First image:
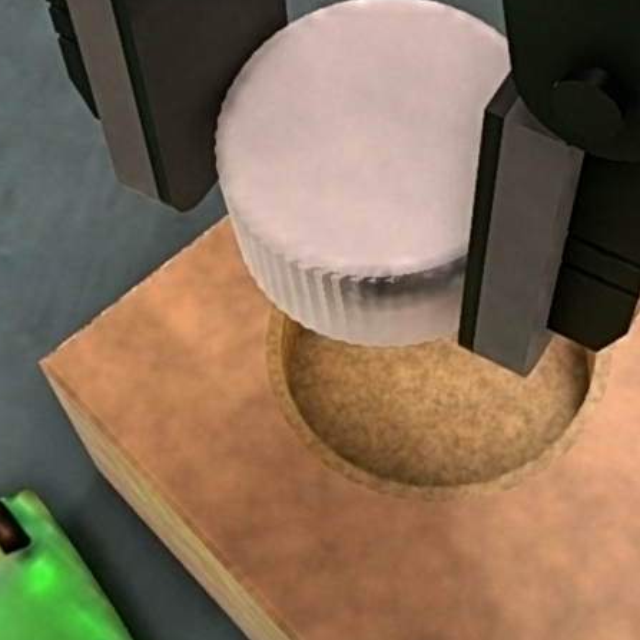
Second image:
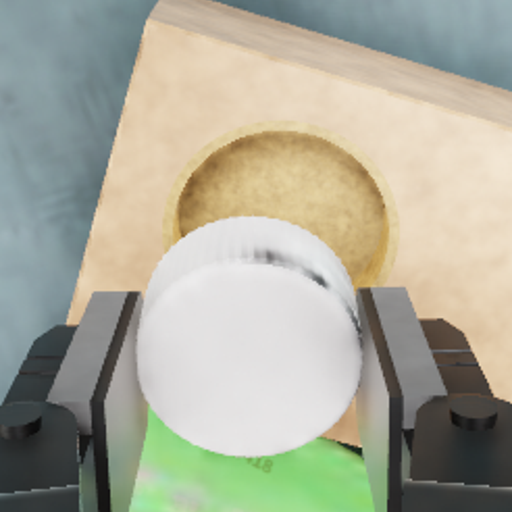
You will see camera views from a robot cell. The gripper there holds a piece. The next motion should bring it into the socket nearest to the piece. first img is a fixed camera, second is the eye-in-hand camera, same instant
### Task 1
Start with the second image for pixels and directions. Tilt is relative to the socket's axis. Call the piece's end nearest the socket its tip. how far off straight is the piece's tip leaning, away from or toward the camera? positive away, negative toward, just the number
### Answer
-3.3°
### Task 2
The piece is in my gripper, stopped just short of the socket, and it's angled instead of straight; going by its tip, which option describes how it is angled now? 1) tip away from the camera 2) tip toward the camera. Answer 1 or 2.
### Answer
2
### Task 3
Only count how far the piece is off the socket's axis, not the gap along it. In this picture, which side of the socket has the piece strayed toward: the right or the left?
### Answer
It has strayed toward the left.
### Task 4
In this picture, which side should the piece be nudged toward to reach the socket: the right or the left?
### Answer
It should be nudged toward the right.
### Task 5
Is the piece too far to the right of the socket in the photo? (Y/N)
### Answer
N
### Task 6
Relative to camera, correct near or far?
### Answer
Near
